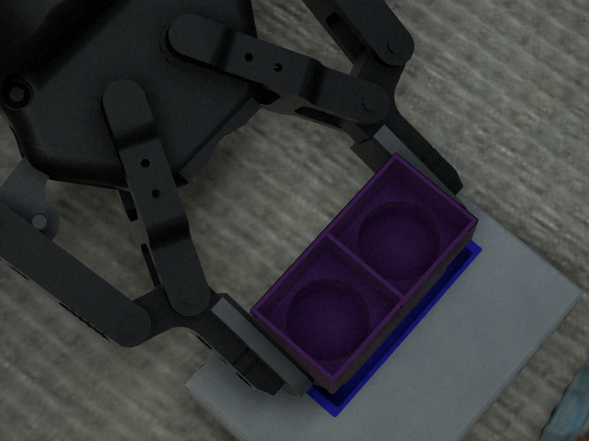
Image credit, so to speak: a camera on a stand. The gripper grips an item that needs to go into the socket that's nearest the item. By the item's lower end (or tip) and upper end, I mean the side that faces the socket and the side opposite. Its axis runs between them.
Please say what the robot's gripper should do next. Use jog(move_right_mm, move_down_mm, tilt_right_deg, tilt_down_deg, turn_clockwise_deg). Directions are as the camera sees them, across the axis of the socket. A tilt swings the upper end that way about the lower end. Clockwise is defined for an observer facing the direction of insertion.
jog(1.4, -0.9, -1, 0, 0)
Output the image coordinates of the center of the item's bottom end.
(361, 297)
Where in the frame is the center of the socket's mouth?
(366, 295)
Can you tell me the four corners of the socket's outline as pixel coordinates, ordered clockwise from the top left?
(393, 187), (473, 253), (337, 408), (257, 338)
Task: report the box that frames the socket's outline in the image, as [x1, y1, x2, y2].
[257, 187, 473, 408]
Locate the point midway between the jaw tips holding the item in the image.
(374, 299)
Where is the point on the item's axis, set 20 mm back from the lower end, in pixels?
(363, 281)
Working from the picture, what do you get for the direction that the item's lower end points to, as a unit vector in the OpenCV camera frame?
[0.02, 0.29, 0.96]
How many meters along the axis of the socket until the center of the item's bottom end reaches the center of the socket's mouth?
Unclear when looking along the axis: probably 0.000 to 0.032 m. A look from the side would help.
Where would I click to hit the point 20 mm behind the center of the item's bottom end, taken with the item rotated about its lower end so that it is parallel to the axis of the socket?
(362, 282)
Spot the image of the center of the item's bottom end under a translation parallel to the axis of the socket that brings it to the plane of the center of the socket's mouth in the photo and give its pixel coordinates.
(361, 298)
